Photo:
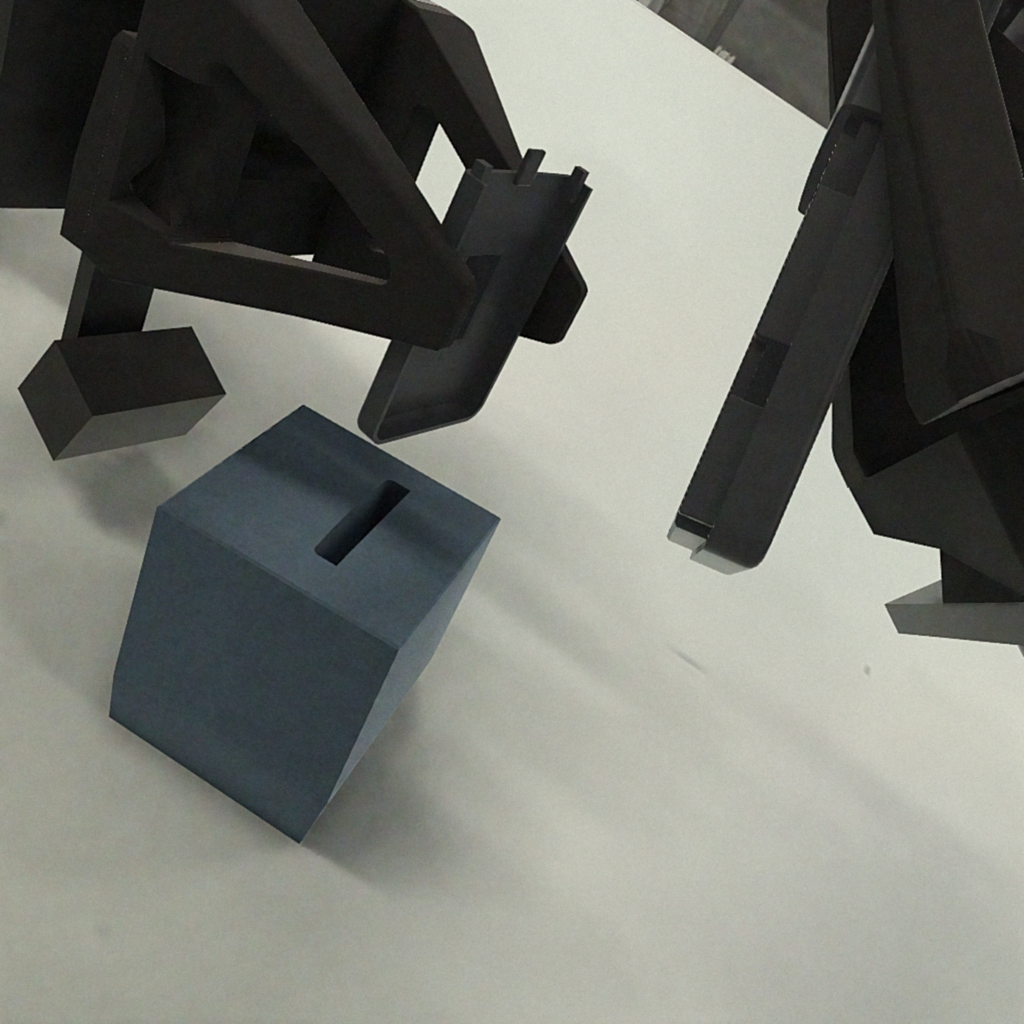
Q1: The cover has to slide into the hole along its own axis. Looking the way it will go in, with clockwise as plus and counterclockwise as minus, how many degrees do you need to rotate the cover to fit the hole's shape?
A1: -17°

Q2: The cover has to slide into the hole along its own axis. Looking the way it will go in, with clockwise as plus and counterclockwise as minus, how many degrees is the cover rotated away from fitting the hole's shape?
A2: +17°

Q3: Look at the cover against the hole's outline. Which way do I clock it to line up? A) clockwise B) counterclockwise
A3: B

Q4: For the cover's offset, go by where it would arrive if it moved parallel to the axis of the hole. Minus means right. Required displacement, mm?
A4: 2.8 mm

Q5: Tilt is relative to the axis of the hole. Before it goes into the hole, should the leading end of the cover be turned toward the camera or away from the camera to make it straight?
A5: away

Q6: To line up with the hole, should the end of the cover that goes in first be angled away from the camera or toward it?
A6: away

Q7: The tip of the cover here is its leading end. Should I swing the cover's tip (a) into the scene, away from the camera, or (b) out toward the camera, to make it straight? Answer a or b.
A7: a

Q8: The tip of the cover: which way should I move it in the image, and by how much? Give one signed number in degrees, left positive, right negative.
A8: -3°

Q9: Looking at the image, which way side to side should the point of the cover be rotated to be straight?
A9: Right

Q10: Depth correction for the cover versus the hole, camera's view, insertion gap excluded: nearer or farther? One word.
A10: farther
